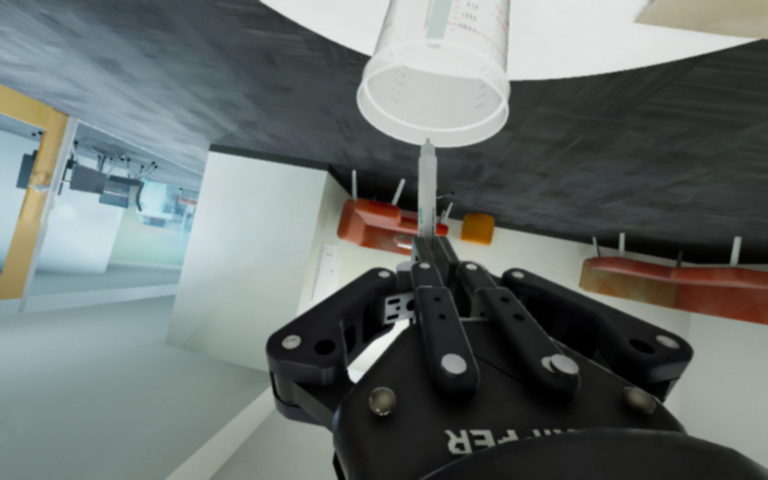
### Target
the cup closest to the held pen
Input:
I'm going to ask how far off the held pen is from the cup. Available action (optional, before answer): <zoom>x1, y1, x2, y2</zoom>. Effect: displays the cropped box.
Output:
<zoom>280, 0, 560, 280</zoom>
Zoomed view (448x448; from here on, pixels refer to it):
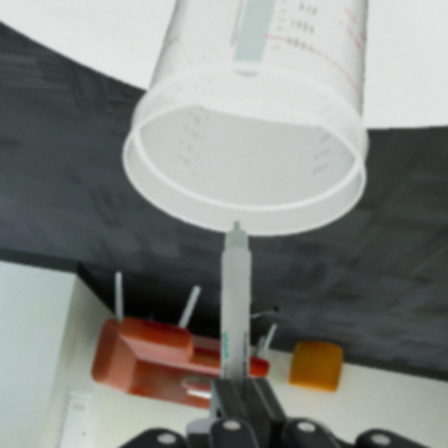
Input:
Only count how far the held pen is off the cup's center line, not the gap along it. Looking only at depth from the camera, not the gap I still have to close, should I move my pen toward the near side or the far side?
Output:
Toward the near side.
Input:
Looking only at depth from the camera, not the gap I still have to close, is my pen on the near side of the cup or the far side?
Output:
It's on the far side.
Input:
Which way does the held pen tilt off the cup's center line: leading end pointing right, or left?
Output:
left
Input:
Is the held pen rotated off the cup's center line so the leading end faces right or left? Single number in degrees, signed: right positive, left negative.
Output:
-9
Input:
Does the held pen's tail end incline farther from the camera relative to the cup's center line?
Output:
no
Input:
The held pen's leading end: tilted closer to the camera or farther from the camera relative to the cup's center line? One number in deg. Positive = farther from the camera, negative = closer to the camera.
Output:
7
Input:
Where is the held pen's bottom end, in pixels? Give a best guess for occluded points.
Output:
(236, 221)
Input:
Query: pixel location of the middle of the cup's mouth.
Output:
(238, 184)
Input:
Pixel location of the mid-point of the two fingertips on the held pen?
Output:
(236, 401)
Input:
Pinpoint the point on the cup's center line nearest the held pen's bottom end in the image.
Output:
(234, 206)
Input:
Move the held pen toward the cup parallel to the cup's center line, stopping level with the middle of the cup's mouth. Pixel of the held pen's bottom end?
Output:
(240, 200)
